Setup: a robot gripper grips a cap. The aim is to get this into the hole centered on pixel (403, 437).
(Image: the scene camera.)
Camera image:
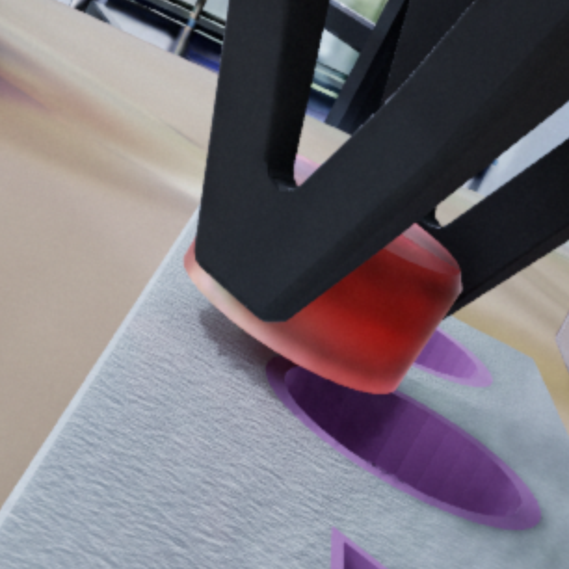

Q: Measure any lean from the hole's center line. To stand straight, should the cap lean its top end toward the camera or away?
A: away

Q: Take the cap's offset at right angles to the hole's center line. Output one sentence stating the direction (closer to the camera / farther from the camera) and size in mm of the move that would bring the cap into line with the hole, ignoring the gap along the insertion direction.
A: Move it 6.4 mm closer to the camera.

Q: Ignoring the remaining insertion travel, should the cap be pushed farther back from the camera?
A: No.

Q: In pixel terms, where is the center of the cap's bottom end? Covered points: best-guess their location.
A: (292, 318)

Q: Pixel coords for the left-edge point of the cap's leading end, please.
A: (188, 251)

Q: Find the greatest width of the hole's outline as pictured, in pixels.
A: 271 px

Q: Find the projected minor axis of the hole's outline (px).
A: 74 px

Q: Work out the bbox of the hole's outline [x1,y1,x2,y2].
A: [285, 365, 522, 515]

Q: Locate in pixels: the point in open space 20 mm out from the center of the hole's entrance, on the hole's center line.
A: (482, 300)

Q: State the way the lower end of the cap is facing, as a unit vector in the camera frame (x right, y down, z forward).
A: [-0.51, 0.82, 0.28]

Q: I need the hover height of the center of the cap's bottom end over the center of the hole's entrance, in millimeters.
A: 4.8 mm

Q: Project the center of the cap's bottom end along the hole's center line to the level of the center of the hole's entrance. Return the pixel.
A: (275, 349)

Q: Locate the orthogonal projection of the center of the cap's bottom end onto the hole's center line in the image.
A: (421, 405)
